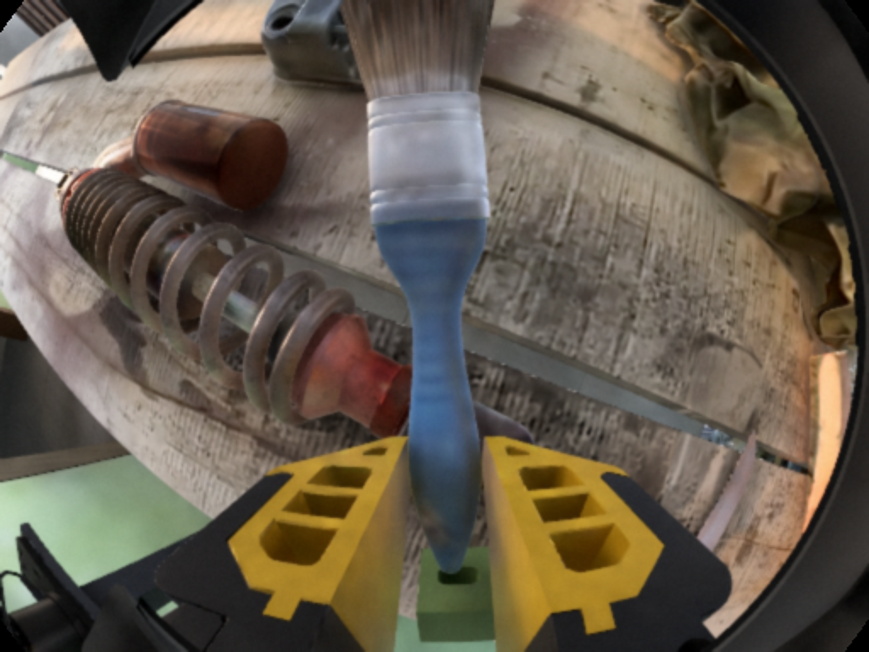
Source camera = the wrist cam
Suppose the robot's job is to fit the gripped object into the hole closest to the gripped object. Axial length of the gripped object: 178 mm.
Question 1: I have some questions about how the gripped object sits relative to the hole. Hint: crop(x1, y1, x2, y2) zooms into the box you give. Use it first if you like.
crop(350, 470, 520, 640)
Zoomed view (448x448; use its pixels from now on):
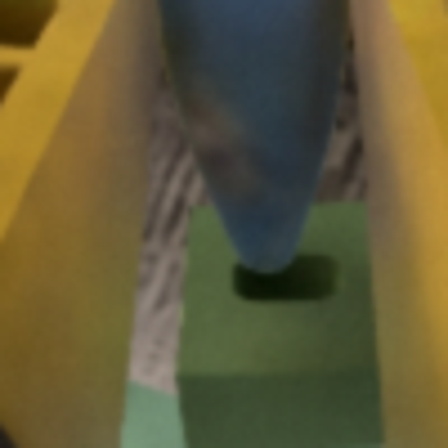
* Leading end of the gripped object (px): (267, 267)
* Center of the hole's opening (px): (287, 277)
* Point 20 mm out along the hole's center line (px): (286, 172)
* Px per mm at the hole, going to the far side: 5.8
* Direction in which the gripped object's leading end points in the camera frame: [0.06, 0.99, 0.13]
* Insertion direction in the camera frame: [0.04, 0.98, 0.20]
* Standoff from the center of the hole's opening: 4.7 mm
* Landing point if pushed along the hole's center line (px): (267, 289)
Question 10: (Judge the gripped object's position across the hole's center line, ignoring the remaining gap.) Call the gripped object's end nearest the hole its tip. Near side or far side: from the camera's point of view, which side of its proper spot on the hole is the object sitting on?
Near side
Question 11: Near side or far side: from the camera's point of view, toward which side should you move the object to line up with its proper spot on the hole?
Far side
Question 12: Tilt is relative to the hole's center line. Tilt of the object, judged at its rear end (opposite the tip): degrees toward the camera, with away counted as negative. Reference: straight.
-4°
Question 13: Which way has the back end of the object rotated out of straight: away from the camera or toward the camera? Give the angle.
Away from the camera, 4°
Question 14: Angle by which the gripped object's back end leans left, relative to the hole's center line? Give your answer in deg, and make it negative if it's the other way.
1
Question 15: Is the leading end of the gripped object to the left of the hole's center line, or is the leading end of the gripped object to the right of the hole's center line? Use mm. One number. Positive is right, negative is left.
-2.4
